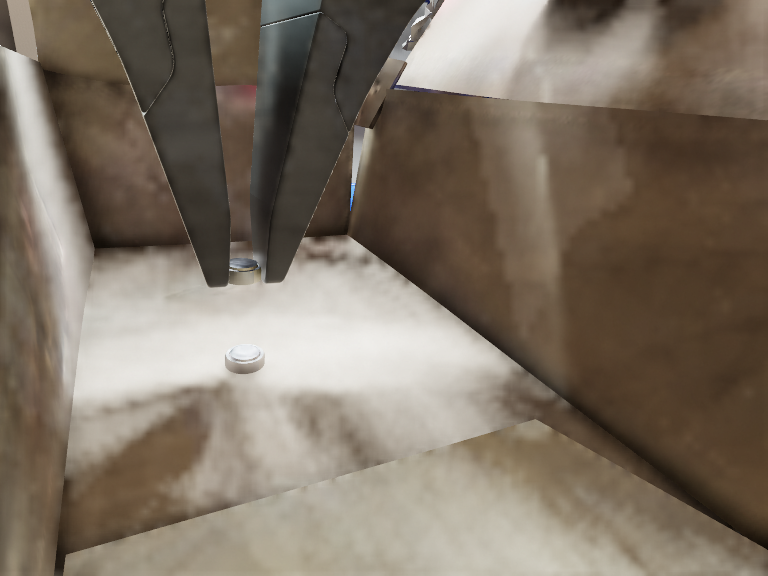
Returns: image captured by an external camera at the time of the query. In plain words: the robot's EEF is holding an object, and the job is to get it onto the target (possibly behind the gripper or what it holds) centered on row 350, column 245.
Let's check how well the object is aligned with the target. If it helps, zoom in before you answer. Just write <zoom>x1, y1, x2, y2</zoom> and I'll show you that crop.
<zoom>150, 230, 320, 400</zoom>
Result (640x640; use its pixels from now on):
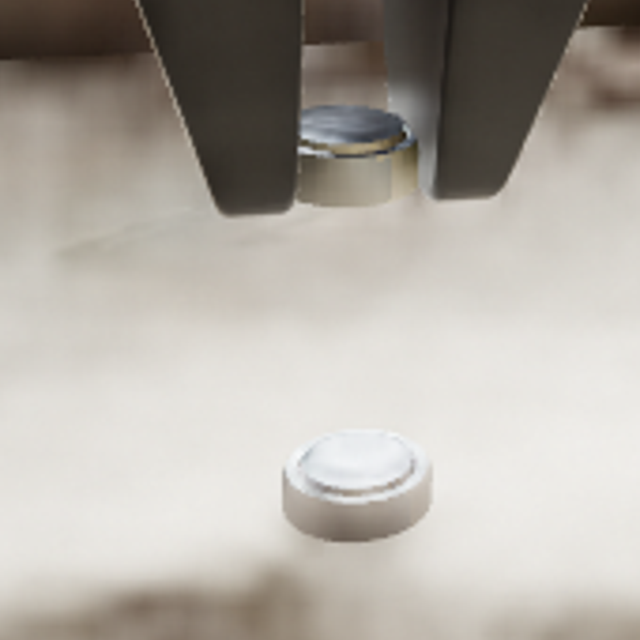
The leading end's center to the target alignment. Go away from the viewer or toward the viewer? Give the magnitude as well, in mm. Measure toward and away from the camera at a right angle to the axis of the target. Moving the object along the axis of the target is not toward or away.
1.7 mm toward
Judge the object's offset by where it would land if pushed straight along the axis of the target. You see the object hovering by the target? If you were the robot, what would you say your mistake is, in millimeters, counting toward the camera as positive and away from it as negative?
-1.7 mm
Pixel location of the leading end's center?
(344, 179)
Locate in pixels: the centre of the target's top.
(357, 455)
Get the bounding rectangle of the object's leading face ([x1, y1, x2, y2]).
[262, 152, 423, 210]
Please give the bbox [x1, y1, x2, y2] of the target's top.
[282, 418, 431, 494]
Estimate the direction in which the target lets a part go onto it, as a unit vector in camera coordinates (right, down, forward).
[-0.12, 0.91, 0.40]
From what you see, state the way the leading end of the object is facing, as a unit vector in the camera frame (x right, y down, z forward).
[-0.13, 0.92, 0.38]
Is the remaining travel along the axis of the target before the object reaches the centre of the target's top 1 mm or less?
No
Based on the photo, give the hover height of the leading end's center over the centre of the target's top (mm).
17.3
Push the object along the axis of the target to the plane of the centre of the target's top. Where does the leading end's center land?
(345, 440)
